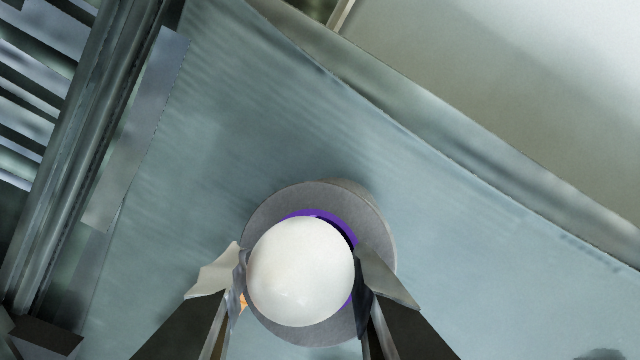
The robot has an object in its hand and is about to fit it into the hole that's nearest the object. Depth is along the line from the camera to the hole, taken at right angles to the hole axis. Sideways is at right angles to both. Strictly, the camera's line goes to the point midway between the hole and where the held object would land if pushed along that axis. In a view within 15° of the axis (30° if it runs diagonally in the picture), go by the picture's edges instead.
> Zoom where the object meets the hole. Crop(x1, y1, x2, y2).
crop(220, 160, 390, 330)
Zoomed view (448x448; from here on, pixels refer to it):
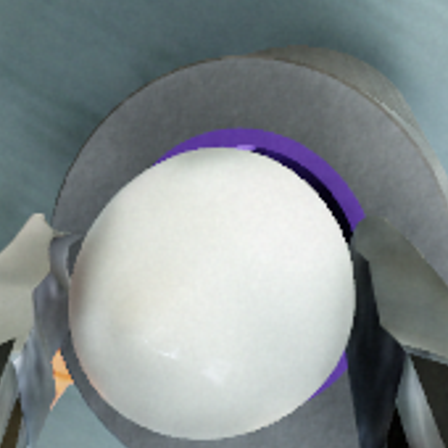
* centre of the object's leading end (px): [224, 282]
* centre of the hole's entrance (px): [239, 268]
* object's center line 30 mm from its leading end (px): [148, 327]
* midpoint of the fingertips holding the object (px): [211, 233]
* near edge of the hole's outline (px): [352, 224]
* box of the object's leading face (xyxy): [100, 147, 356, 420]
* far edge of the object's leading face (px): [107, 327]
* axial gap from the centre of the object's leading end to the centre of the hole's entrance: 16.4 mm
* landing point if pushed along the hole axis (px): [253, 270]
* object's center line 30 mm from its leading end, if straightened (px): [146, 313]
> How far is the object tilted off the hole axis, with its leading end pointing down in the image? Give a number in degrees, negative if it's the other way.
-3
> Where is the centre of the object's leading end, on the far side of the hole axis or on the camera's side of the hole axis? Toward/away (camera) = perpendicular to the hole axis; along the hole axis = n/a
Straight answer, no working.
camera's side
